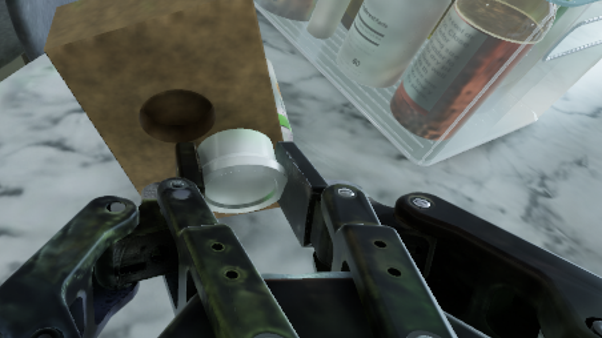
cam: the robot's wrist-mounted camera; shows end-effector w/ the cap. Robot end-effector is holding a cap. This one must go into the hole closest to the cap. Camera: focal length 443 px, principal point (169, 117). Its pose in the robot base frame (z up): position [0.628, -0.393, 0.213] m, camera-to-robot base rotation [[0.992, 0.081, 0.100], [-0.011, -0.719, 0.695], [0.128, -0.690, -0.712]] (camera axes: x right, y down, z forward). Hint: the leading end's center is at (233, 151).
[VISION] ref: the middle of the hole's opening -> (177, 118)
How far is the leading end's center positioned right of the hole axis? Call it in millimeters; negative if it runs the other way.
20.6

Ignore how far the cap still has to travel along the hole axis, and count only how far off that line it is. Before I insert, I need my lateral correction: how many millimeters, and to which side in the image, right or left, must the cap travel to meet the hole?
20.6 mm, left

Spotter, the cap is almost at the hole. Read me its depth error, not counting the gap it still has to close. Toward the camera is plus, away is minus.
-4.1 mm

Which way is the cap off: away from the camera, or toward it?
away

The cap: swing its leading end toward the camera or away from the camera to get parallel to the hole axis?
away

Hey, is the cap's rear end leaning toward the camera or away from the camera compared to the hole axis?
away

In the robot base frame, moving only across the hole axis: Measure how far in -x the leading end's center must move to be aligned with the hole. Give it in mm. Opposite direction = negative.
21.0

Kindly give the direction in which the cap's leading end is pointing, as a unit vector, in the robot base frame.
[-0.03, 1.00, 0.08]

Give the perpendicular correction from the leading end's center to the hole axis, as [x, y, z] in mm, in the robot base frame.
[-21.0, 0.0, -1.1]

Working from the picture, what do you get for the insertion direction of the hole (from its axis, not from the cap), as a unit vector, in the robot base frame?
[0.00, 1.00, 0.00]

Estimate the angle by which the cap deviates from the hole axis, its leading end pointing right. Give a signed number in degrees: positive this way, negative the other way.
-1

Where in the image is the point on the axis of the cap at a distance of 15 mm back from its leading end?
(239, 186)

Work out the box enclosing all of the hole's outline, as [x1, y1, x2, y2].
[138, 89, 215, 142]

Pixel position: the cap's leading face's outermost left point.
(195, 155)

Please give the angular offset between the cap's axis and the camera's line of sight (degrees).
56°

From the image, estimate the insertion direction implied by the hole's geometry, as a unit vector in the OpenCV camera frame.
[-0.01, -0.72, 0.69]

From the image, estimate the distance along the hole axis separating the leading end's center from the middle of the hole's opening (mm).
16.4 mm

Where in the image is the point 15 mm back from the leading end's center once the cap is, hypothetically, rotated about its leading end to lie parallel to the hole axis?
(238, 184)

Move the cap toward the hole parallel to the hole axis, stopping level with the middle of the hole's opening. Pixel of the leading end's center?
(229, 120)
